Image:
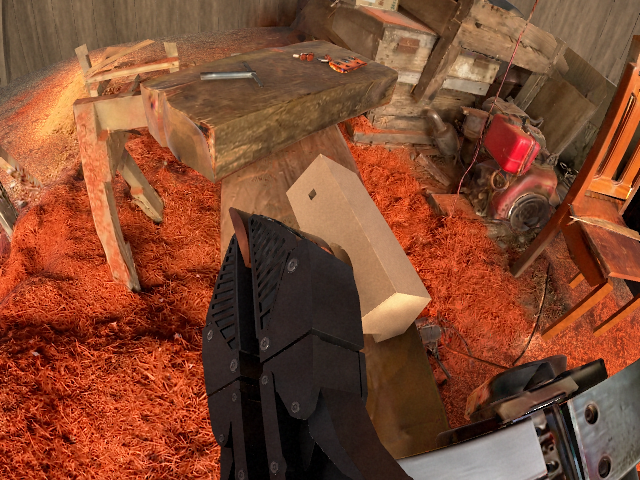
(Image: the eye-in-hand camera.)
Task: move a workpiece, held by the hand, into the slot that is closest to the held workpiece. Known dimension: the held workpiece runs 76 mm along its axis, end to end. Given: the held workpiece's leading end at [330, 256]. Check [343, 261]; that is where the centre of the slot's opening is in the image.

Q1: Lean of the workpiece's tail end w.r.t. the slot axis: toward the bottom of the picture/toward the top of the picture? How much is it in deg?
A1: 0°
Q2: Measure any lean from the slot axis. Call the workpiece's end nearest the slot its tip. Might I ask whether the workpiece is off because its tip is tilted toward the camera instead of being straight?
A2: No
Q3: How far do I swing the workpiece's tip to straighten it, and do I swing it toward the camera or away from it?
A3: 9°, toward the camera
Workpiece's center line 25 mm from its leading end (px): [306, 249]
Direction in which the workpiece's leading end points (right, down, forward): [0.59, 0.19, 0.78]
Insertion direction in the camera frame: [0.70, 0.22, 0.68]
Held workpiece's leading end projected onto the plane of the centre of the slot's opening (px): [346, 260]
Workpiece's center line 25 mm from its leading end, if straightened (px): [301, 248]
